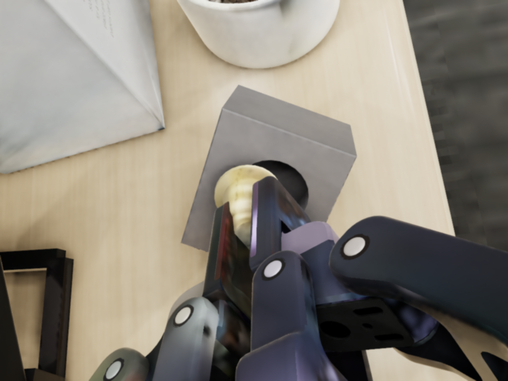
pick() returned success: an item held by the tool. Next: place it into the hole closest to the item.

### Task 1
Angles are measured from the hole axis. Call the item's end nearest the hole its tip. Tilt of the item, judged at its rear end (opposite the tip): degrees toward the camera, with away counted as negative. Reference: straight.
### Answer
-4°
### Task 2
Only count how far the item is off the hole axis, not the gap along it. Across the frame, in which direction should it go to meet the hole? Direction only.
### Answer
right
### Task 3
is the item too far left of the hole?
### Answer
yes
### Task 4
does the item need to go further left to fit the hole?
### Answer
no
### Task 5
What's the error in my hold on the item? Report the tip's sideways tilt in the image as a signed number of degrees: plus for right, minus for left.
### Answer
-9°
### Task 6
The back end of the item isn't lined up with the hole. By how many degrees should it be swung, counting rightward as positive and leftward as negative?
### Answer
-9°
